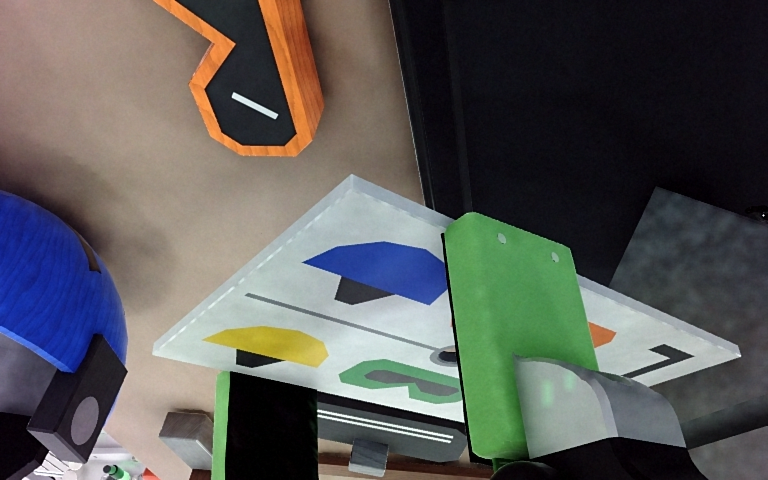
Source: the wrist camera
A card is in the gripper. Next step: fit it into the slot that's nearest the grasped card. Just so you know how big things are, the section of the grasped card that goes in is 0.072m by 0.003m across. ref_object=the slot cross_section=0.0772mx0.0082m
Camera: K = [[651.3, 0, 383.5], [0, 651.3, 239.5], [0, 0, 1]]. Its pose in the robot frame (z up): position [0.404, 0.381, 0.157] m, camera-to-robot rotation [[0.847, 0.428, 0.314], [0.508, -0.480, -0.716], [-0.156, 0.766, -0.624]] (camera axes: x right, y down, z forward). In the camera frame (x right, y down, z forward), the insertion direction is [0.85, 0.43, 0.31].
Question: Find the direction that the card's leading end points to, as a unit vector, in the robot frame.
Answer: [0.97, -0.13, -0.22]
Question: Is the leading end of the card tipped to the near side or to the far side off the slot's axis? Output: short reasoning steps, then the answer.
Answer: If it were straight, the card would be seen about 49° from end-on
It's seen about 36° from end-on
Its back end leans 49 - 36 = 13° to the near side, so its leading end points to the far side
Answer: far side
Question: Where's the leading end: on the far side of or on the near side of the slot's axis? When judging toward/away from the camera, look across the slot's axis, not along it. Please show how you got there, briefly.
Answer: Leading end at (607, 394), slot at (693, 433)
Gap along the axis ≈ 31.7 mm
Pushed straight in, it lands at (691, 434)
Its miss has a component of 2.0 px to the far side
Scale that way ≈ 2.99 px/mm
Offset = 2.0 / 2.99 = 0.7 mm
Answer: far side
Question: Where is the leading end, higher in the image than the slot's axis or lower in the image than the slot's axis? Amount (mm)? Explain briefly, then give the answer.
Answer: Leading end at (607, 394), slot at (693, 433)
Gap along the axis ≈ 31.7 mm
Pushed straight in, it lands at (691, 434)
Its miss has a component of 1.4 px toward the bottom of the picture
Scale that way ≈ 3.57 px/mm
Offset = 1.4 / 3.57 = 0.4 mm
Answer: 0.4 mm lower
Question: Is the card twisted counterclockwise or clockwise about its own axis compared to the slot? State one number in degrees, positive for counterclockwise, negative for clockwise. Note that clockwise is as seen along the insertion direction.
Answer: 0
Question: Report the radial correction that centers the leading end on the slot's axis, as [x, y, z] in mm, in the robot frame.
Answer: [0.0, 0.8, 0.1]
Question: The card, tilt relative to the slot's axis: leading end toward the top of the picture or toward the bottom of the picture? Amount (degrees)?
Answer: 6 deg up
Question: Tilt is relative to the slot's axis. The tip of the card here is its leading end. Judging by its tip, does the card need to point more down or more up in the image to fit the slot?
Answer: down
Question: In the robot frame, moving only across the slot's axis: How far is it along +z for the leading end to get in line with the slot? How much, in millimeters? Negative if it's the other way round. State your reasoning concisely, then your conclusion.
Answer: Move toward the bottom of the picture ≈ -0.4 mm, along [0.00, -0.61, 0.80]
Move to the far side ≈ -0.7 mm, along [0.00, -0.80, -0.61]
z: -0.4 × 0.8 + -0.7 × -0.61 = 0.1 mm
Answer: +0.1
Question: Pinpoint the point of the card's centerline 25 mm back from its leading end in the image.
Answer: (546, 376)
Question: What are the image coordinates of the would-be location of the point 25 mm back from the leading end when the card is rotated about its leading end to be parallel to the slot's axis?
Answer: (535, 359)
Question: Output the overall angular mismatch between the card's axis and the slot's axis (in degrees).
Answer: 15
